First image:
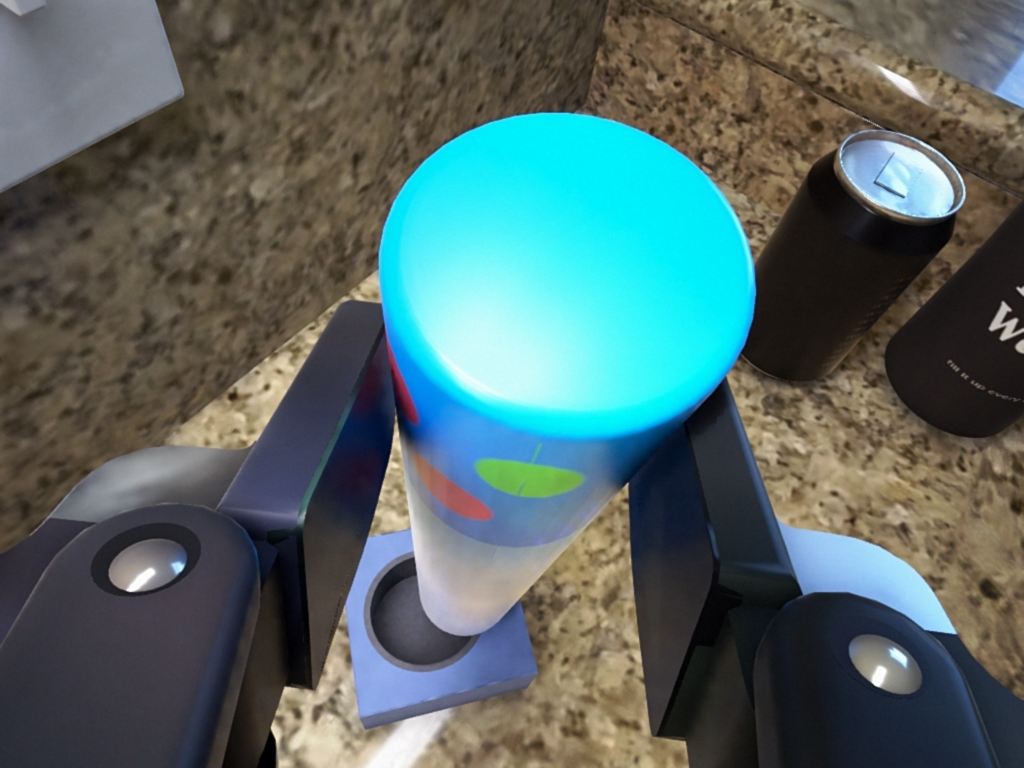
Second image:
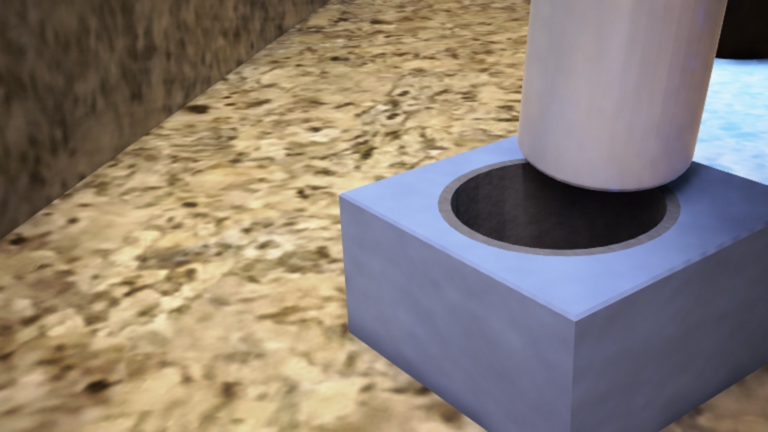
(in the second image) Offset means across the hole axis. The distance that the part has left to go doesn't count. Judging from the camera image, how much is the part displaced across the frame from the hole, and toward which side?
8.4 mm toward the right
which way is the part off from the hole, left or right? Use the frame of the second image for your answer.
right
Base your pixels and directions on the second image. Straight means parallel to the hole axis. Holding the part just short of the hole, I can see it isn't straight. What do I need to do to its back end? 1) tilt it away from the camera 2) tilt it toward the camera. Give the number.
1
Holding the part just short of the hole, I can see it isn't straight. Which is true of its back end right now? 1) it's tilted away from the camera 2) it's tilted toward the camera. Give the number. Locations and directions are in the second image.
2
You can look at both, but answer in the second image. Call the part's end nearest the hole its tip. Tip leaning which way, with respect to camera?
Away from the camera.
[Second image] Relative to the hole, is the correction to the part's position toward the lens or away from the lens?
Toward the lens
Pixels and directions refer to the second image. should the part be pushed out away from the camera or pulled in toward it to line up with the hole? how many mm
pulled in toward the camera, 13.4 mm
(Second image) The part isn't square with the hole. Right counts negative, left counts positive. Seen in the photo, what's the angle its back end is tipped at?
-4°
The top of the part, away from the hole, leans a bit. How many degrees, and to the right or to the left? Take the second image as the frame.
4° to the right
